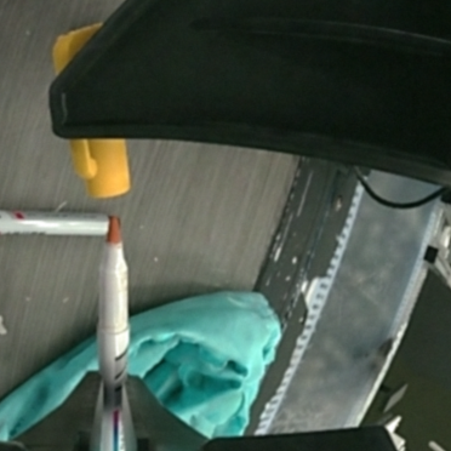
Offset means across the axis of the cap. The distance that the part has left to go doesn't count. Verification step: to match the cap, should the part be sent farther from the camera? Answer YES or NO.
NO
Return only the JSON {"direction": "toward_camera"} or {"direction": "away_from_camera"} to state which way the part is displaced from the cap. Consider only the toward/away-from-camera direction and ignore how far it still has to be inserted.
{"direction": "away_from_camera"}
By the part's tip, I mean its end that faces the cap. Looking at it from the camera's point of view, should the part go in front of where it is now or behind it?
front
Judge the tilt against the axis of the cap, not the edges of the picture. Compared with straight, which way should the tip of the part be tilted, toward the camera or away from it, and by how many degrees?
Away from the camera, 2°
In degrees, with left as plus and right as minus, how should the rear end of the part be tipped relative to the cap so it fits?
-8°
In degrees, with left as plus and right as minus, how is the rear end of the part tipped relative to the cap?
+8°
